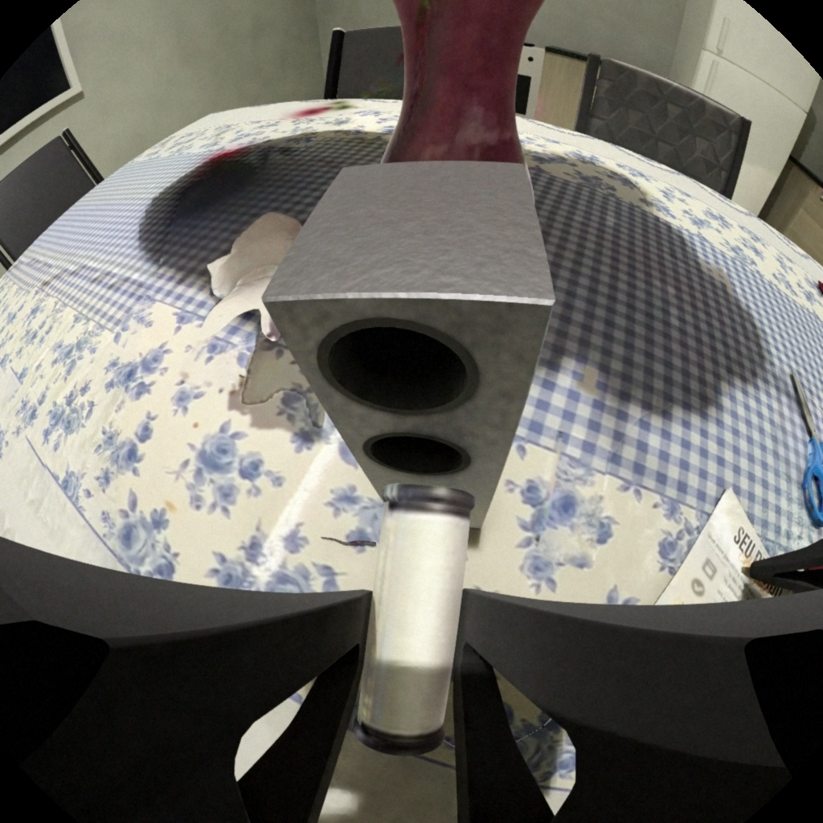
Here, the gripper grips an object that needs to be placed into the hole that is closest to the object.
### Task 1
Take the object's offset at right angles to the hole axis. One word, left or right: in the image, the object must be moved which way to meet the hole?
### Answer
left

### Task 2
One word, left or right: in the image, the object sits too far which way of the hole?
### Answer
right

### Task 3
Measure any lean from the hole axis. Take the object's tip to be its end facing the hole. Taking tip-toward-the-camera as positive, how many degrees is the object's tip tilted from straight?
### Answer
9 degrees

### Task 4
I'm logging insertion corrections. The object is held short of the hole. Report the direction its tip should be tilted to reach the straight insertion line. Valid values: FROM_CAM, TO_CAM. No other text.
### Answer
FROM_CAM
